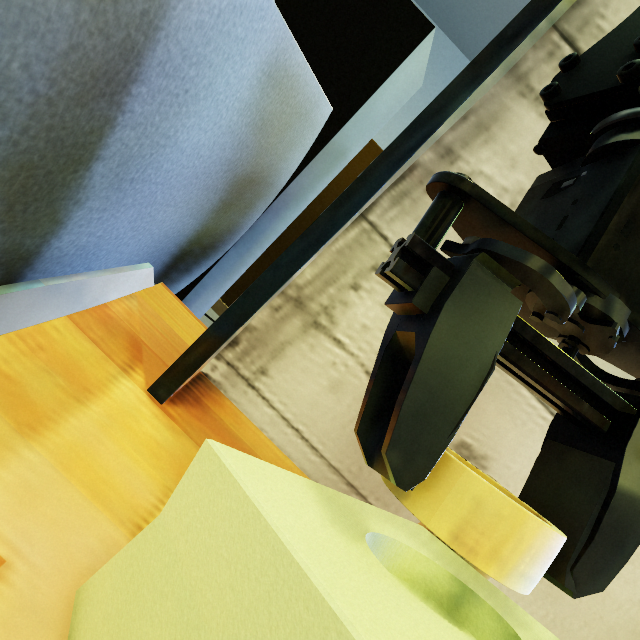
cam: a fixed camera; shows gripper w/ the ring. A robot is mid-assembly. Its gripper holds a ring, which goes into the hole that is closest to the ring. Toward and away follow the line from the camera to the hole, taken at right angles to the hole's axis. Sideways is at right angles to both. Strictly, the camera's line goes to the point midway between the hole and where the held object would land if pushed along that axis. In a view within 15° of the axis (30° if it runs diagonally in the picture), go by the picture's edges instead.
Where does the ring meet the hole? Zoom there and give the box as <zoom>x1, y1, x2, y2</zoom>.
<zoom>210, 270, 580, 640</zoom>
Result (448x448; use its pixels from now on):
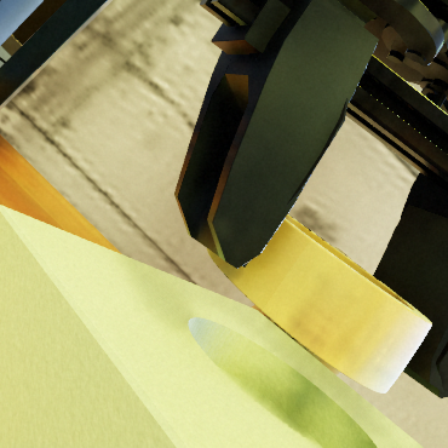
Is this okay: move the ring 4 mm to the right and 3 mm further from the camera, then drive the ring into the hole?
No. Tilt the ring's back end 5.7° to the left, pivoting on its leading end. Then make that move, and slide it straight in.
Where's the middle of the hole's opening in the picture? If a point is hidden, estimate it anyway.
[280, 384]
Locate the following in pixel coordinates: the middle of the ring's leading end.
[290, 311]
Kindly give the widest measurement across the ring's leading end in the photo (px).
233
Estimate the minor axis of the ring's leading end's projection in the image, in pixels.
32
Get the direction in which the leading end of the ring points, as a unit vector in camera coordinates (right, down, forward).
[-0.58, 0.82, -0.03]
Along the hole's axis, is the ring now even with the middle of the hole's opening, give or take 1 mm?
No
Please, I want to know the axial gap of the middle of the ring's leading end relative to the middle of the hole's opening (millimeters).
13
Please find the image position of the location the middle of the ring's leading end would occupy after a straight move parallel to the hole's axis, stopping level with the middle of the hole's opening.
[258, 372]
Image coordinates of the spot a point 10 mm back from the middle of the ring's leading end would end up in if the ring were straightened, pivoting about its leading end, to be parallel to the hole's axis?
[314, 266]
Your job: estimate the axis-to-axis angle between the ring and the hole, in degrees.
5.9
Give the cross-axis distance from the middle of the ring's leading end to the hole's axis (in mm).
5
